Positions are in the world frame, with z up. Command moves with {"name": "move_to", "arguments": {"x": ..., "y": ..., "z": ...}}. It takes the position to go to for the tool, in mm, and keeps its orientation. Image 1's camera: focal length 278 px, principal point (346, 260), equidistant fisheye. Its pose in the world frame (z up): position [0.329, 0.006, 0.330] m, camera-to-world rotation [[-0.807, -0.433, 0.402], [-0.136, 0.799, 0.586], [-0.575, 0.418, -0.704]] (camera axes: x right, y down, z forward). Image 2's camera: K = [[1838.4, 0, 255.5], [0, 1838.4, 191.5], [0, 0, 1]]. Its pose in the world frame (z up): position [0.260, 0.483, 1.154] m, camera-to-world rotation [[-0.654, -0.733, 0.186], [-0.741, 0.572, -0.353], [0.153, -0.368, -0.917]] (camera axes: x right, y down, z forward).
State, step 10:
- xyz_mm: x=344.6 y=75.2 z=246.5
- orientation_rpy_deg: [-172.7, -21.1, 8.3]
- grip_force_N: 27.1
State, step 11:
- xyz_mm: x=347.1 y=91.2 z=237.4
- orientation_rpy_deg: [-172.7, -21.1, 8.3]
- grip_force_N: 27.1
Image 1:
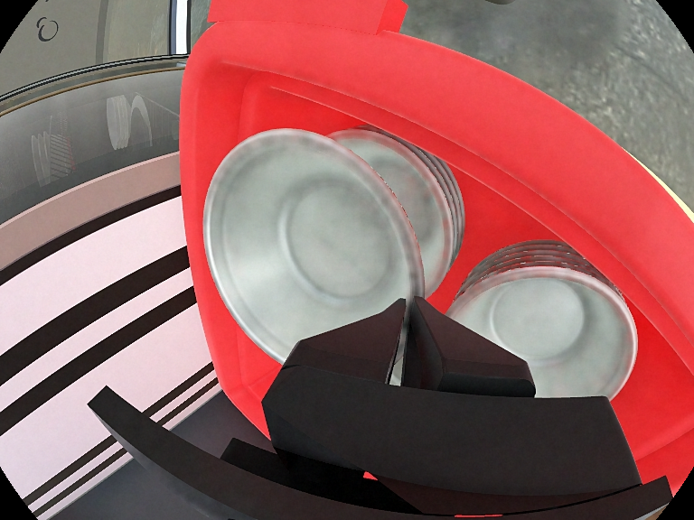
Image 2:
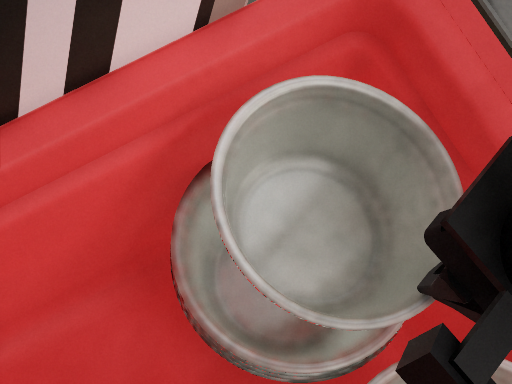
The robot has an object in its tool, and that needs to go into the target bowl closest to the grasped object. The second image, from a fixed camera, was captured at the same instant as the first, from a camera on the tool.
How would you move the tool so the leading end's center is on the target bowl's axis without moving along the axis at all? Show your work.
Now at x=347.1 y=91.2 z=237.4
Move by x=0.9 y=0.6 z=0.0
x: 347.1 + 0.9 = 348.0
y: 91.2 + 0.6 = 91.8
z: 237.4 + 0.0 = 237.4
=> {"name": "move_to", "arguments": {"x": 348.0, "y": 91.8, "z": 237.4}}
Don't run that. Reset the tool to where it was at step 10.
{"name": "move_to", "arguments": {"x": 344.6, "y": 75.2, "z": 246.5}}
